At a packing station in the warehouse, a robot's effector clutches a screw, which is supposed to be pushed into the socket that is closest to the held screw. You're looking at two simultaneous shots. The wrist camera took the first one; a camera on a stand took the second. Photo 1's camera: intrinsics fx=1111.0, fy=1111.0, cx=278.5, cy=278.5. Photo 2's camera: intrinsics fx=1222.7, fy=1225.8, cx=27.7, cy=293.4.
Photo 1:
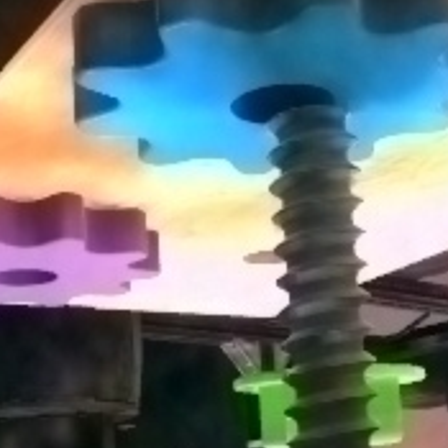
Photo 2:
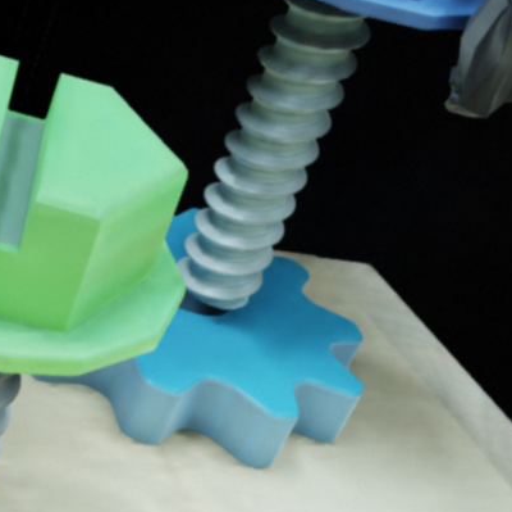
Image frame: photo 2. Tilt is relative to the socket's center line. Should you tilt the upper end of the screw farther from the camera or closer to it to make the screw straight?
farther
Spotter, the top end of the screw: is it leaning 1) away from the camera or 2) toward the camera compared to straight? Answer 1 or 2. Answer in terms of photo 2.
2
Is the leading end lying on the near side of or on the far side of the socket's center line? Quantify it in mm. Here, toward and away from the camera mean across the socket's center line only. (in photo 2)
0.9 mm to the near side
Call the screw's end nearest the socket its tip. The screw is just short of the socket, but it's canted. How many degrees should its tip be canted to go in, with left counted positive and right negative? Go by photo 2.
+2°
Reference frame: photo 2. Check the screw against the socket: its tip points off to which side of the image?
Right
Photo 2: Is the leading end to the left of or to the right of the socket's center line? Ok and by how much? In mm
2.8 mm right
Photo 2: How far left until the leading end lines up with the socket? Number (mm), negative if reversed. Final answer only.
2.8
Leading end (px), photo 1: [306, 114]
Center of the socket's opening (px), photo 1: [282, 105]
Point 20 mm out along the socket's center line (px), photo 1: [295, 255]
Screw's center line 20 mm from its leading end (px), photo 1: [317, 269]
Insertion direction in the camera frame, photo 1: [-0.08, -0.97, 0.23]
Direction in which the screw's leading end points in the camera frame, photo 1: [-0.07, -0.99, 0.15]
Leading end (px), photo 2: [209, 288]
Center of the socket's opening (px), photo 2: [187, 286]
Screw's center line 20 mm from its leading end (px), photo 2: [260, 162]
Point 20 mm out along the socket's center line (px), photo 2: [245, 160]
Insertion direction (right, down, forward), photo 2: [-0.31, 0.81, 0.49]
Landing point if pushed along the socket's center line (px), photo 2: [204, 297]
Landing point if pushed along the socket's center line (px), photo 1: [305, 103]
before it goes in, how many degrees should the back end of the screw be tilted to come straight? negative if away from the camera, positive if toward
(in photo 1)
+5°
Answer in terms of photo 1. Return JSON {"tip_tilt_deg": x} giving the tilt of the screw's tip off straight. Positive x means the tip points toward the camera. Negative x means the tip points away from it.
{"tip_tilt_deg": 5}
